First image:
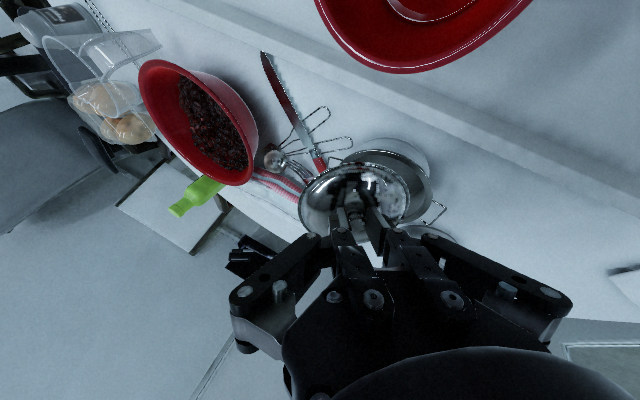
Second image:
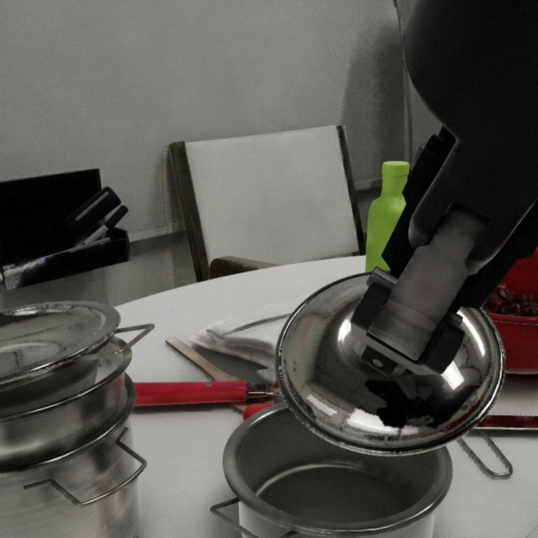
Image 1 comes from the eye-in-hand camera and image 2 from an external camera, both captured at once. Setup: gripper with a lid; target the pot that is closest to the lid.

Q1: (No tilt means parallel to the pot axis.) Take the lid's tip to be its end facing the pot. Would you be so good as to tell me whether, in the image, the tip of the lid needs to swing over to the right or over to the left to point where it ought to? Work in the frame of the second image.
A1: It needs to swing 4° over to the left.

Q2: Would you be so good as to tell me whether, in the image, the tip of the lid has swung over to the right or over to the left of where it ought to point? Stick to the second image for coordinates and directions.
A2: It has swung 4° over to the right.

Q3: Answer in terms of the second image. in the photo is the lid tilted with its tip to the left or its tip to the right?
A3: right

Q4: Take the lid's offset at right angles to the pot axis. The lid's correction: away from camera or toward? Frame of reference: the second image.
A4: Toward the camera.

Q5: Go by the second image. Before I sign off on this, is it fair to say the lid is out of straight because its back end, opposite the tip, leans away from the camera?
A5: No

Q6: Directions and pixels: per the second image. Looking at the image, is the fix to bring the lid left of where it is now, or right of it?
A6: The fix is to bring it left.

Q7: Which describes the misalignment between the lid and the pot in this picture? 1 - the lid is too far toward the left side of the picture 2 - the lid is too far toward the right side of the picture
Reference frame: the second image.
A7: 2
